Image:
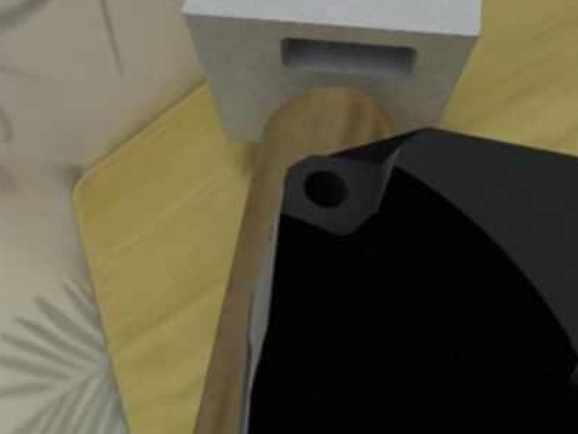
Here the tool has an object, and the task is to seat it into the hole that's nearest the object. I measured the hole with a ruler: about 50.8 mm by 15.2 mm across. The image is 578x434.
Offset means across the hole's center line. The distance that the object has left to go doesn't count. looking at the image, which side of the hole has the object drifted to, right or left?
left

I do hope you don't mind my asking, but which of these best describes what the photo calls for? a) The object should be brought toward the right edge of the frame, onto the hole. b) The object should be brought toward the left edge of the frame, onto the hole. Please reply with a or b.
a

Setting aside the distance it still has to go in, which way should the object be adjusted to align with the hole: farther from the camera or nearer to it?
Nearer

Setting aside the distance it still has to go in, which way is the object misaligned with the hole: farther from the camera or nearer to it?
Farther

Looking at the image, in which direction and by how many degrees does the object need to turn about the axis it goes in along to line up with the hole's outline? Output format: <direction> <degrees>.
clockwise 2

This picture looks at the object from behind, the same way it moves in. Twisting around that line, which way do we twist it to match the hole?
Clockwise.

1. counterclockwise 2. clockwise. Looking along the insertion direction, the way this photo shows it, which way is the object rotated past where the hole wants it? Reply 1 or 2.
1
